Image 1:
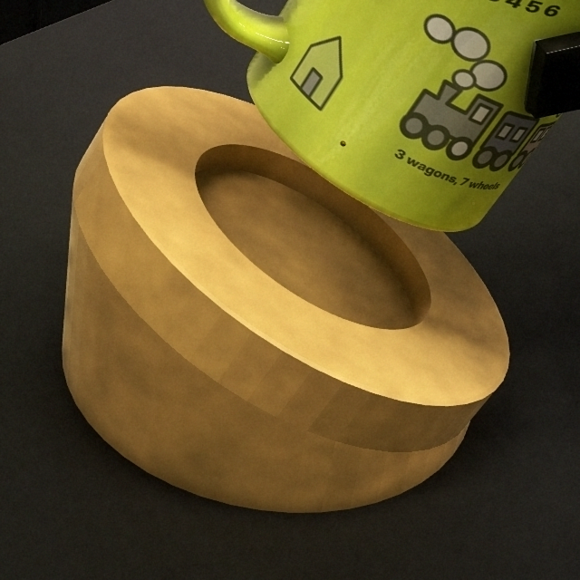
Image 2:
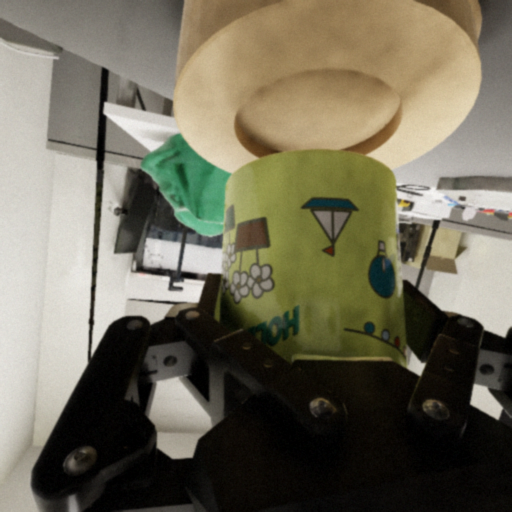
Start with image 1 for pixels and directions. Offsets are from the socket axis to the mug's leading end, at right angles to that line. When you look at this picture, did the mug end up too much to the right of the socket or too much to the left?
left
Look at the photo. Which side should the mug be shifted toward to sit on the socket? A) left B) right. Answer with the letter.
B
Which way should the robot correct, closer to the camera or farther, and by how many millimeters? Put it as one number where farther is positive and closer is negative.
-2.1 mm
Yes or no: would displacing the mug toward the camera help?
Yes
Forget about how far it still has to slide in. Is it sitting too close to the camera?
No
